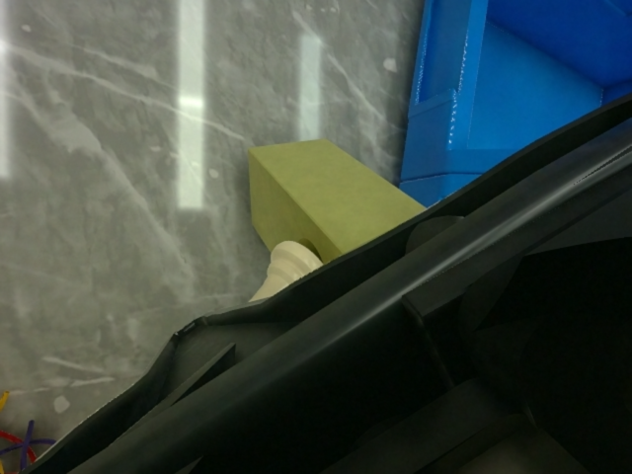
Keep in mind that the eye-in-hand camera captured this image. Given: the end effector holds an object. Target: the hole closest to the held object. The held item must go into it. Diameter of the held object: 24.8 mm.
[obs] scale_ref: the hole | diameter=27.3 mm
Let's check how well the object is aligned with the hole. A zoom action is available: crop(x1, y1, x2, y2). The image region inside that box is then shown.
crop(260, 180, 450, 370)
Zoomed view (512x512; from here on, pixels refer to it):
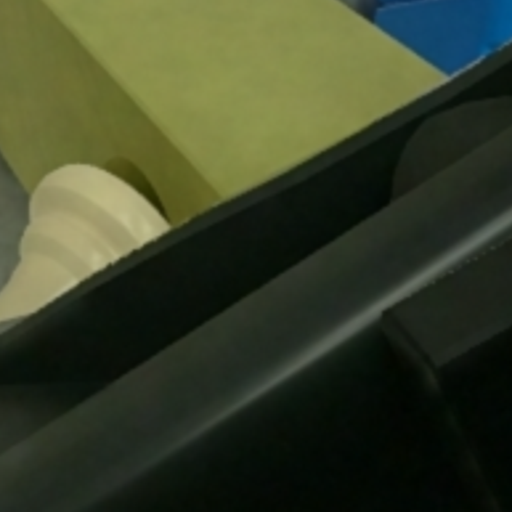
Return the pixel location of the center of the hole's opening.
(137, 252)
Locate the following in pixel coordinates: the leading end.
(122, 241)
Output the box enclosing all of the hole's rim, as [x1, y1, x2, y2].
[97, 157, 185, 347]
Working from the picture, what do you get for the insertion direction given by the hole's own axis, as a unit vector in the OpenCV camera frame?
[0.89, -0.22, 0.41]
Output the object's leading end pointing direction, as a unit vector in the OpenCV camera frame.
[0.64, -0.56, 0.52]
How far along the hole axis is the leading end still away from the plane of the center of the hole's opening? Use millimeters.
6.4 mm
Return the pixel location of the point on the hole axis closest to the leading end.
(96, 264)
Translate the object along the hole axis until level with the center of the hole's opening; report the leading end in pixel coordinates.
(167, 228)
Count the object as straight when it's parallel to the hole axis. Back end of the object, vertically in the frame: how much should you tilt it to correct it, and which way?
24°, up
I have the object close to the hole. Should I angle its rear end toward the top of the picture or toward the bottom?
Top
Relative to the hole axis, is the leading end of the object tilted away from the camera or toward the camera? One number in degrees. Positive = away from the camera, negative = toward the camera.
8
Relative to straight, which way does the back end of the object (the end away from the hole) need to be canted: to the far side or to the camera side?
Far side
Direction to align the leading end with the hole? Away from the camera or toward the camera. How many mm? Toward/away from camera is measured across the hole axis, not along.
12.1 mm away
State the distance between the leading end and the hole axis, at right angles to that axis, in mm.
12.3
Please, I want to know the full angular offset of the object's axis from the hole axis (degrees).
25
